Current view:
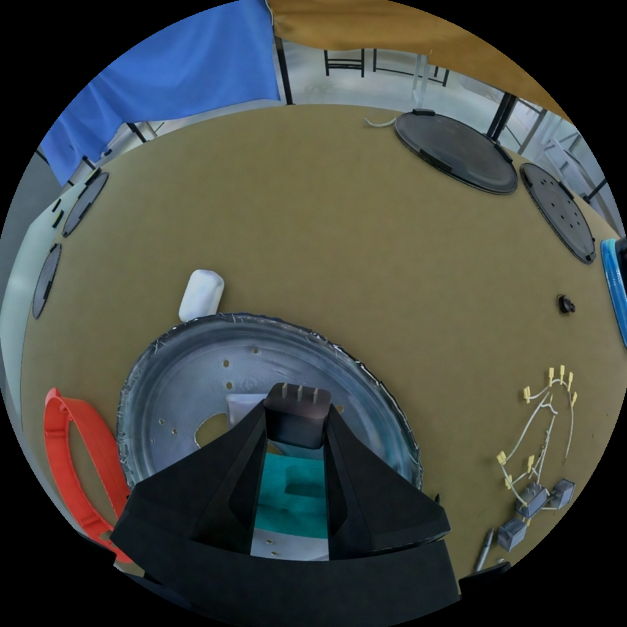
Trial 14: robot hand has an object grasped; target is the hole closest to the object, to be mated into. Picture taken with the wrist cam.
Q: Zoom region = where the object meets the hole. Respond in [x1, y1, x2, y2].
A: [190, 350, 360, 520]
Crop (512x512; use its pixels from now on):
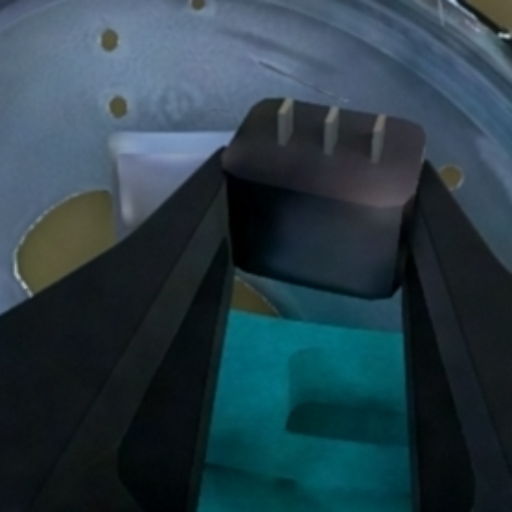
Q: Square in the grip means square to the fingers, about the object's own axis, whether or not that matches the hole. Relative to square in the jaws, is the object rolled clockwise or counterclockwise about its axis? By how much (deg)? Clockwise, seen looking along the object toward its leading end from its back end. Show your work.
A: Across its leading end, its midline runs from (243, 224) to (407, 257)
Square in the fingers, that would run from (239, 235) to (408, 245)
So it's rolled about 11° clockwise
So: 11 degrees clockwise
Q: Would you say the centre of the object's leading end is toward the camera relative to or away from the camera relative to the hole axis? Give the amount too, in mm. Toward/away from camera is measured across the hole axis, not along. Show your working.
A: Leading end at (323, 242), hole at (365, 395)
Gap along the axis ≈ 27.5 mm
Pushed straight in, it lands at (320, 357)
Its miss has a component of 36.5 px away from the camera
Scale that way ≈ 3.68 px/mm
Offset = 36.5 / 3.68 = 9.9 mm
So: 9.9 mm away
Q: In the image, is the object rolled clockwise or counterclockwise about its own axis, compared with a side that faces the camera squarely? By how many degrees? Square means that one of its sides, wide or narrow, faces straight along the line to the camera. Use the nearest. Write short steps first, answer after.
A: Across its leading end, its midline runs from (243, 224) to (407, 257)
Square to the camera, that would run from (239, 237) to (408, 243)
So it's rolled about 13° clockwise
So: 13 degrees clockwise
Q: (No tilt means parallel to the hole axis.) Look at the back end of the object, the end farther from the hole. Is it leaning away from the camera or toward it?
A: Toward it
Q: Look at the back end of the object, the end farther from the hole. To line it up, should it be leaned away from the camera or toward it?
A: Away
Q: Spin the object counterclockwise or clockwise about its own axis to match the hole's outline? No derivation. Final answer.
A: Counterclockwise
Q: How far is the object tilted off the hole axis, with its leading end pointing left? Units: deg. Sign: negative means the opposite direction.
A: 1
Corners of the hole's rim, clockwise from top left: (293, 344), (453, 360), (451, 450), (264, 428)
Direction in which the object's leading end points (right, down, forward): [-0.06, 0.95, 0.29]
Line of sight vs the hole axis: 43 degrees
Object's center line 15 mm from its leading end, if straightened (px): (326, 165)
